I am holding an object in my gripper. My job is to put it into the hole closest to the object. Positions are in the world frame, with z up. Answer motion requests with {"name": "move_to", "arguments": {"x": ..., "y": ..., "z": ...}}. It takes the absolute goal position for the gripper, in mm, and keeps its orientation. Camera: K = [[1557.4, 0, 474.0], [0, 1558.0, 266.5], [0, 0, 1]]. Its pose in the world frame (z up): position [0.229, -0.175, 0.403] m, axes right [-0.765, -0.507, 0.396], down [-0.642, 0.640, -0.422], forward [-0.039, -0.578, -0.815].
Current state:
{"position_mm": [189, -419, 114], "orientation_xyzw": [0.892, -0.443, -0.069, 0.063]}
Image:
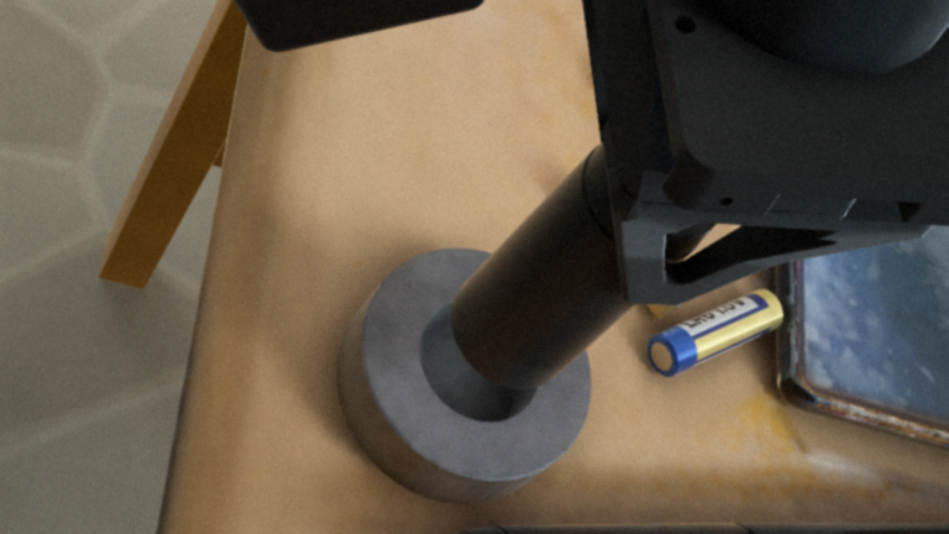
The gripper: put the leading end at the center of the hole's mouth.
{"name": "move_to", "arguments": {"x": 188, "y": -425, "z": 83}}
